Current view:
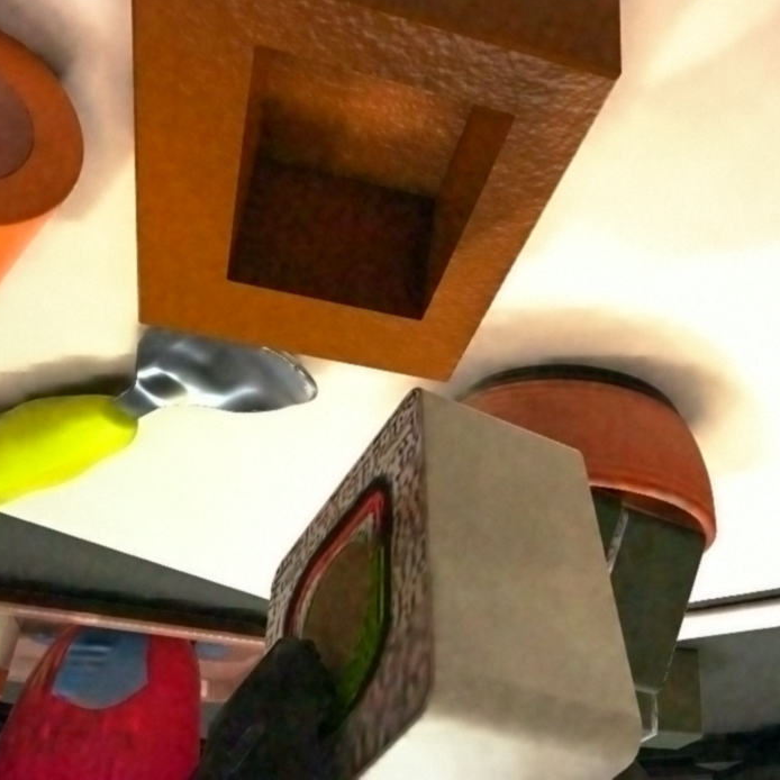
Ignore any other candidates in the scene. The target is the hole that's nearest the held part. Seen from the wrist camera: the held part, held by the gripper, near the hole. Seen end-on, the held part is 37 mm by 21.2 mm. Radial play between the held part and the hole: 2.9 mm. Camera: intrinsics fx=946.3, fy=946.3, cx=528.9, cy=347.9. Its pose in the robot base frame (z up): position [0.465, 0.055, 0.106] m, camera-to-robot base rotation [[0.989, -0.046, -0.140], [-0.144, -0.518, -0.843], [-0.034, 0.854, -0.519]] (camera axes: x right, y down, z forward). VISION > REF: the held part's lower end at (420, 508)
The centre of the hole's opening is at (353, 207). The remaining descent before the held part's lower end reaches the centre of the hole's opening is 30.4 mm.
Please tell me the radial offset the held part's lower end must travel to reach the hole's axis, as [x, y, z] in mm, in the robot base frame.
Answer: [-6.2, 19.8, 0.0]
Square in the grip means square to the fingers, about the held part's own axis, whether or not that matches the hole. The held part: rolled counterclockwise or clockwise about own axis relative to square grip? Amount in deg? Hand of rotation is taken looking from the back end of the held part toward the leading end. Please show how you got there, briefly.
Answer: Across its leading end, its midline runs from (339, 481) to (494, 533)
Square in the fingers, that would run from (338, 482) to (495, 531)
So it's rolled about 1° clockwise
=> clockwise, 1°
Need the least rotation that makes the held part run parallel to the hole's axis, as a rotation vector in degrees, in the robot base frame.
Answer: [17, -11, 0]
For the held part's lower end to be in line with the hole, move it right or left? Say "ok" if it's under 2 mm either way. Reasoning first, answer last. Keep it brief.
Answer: Leading end at (420, 508), hole at (353, 207)
Gap along the axis ≈ 30.4 mm
Pushed straight in, it lands at (441, 298)
Its miss has a component of 98.1 px right
Scale that way ≈ 7.91 px/mm
Offset = 98.1 / 7.91 = 12.4 mm
=> left
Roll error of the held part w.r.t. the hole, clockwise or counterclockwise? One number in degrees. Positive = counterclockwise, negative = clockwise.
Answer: -16
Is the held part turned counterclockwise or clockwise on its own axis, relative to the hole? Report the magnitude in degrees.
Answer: clockwise, 16°
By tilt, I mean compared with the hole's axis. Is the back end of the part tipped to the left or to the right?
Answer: right
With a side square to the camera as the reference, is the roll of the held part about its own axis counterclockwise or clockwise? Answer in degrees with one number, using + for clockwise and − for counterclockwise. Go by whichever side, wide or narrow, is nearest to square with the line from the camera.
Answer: 31
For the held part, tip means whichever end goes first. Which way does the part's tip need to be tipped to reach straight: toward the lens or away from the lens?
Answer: Toward the lens, by 20°.
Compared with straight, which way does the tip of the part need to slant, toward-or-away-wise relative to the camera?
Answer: Toward the camera
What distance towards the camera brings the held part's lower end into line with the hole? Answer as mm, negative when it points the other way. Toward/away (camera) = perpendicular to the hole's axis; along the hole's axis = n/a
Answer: 16.6
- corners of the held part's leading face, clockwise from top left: (418, 377), (578, 441), (422, 611), (273, 570)
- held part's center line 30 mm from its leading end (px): (429, 749)
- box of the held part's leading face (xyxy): [273, 377, 578, 611]
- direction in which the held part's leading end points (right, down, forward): [-0.12, -0.64, 0.76]
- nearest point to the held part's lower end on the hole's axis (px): (315, 437)
